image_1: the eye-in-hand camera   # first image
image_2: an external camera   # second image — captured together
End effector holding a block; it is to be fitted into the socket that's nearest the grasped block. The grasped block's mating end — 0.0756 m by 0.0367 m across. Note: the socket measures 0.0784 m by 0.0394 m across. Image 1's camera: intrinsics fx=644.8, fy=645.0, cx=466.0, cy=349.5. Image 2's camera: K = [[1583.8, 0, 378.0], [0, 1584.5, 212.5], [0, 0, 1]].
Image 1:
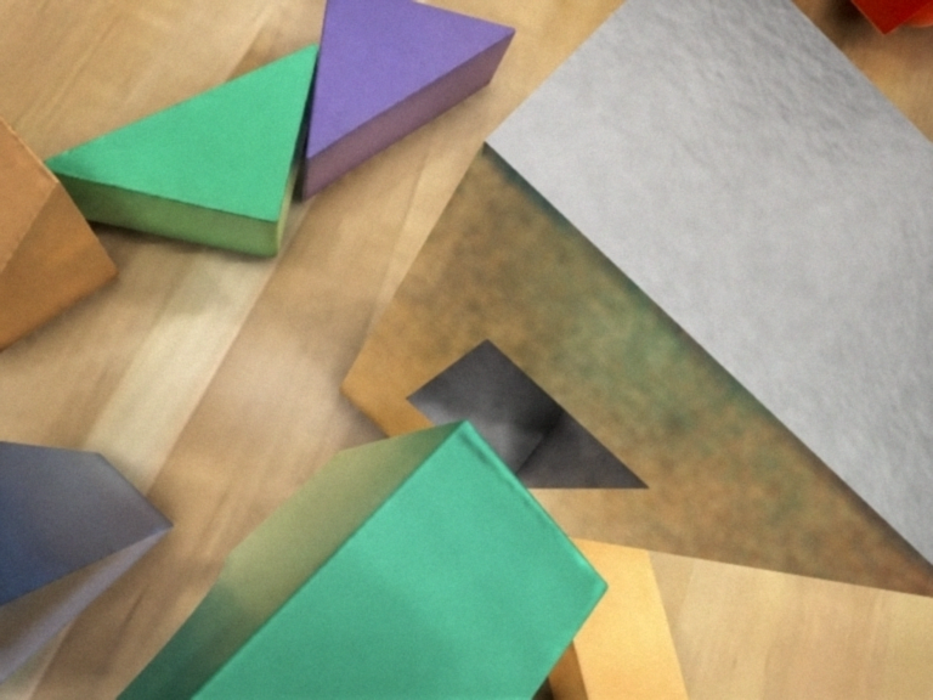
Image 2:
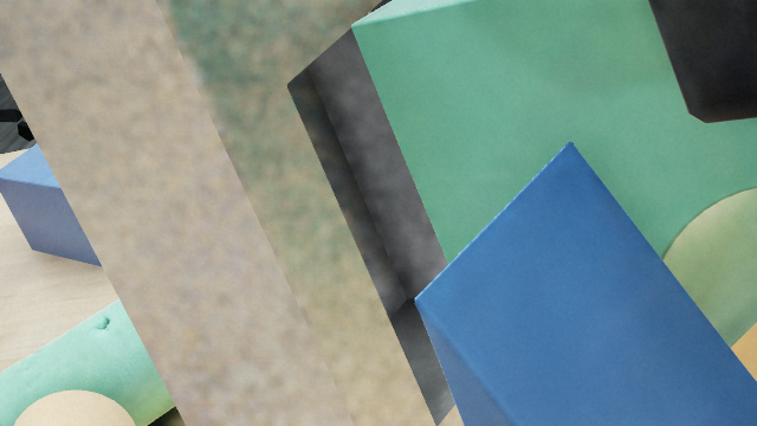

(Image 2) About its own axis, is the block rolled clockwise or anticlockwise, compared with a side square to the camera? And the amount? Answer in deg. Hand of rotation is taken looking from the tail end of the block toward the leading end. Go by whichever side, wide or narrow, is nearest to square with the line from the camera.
23.2° anticlockwise
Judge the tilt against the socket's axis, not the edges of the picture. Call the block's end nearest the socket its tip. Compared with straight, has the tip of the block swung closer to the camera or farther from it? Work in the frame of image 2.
farther
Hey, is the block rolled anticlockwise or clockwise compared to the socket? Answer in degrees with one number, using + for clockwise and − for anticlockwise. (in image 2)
6.7
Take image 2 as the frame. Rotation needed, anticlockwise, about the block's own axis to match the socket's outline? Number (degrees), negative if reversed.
6.7
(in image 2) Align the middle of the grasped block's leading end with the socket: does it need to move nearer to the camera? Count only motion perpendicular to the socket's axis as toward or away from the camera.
No
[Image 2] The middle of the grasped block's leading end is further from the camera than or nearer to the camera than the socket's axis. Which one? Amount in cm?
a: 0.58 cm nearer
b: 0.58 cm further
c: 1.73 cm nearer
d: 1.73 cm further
a
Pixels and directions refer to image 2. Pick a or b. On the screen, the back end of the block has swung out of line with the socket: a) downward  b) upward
b
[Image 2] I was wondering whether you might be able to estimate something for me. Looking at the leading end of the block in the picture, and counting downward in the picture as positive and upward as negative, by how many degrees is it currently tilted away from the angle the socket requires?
+3.3°
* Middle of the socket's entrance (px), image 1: (498, 432)
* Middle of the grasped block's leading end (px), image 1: (445, 501)
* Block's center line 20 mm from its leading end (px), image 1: (377, 575)
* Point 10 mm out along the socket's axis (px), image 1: (472, 466)
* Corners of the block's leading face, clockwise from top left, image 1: (340, 448), (469, 414), (612, 585), (431, 552)
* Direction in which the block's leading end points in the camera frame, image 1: [0.64, -0.61, 0.46]
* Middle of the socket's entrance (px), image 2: (421, 207)
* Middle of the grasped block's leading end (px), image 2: (491, 175)
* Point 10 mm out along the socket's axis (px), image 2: (462, 207)
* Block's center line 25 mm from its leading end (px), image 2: (594, 166)
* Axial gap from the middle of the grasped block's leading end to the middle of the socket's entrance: 2.11 cm
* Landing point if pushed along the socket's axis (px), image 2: (402, 175)
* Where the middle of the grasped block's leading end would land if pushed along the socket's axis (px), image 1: (506, 425)
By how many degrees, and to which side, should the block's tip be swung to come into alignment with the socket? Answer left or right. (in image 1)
3.8 degrees, left
